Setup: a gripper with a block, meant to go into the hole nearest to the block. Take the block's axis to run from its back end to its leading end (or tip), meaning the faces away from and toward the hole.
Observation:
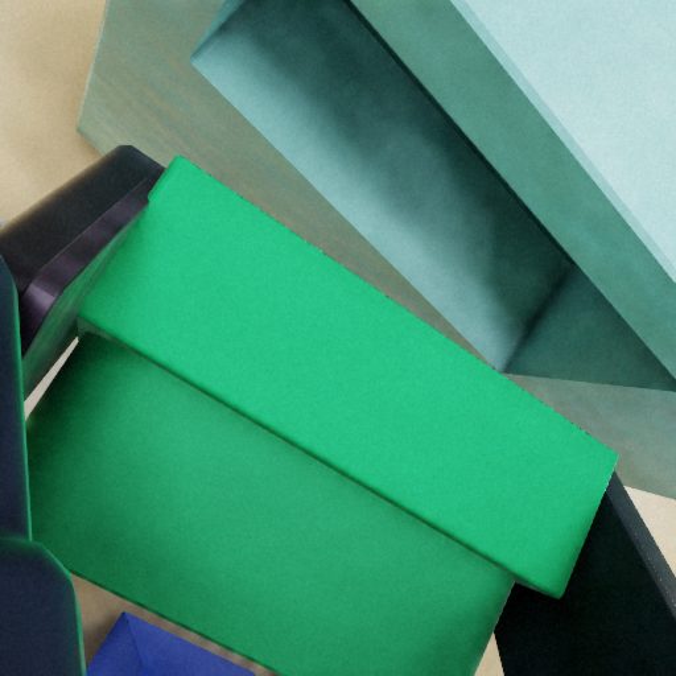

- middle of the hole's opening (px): (424, 217)
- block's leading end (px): (369, 334)
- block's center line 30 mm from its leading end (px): (256, 541)
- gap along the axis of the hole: 13 mm
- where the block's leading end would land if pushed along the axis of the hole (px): (424, 259)
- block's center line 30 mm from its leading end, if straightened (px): (229, 523)

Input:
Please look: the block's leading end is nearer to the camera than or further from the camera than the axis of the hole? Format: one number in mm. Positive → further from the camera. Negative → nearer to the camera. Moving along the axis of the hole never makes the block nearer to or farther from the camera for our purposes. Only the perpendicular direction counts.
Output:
10

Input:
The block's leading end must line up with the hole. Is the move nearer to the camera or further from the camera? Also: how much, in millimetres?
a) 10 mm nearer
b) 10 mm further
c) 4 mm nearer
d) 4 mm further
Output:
a

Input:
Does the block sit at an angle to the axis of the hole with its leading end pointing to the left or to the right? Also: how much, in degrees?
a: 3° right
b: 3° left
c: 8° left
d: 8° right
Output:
c

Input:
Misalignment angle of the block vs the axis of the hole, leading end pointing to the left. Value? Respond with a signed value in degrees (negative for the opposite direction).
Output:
8

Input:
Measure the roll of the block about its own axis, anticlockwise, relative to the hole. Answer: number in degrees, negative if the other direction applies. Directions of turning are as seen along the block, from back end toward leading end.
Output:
8

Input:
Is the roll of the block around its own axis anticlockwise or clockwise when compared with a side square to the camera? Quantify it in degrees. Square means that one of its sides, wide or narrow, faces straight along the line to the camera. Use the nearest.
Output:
clockwise, 17°
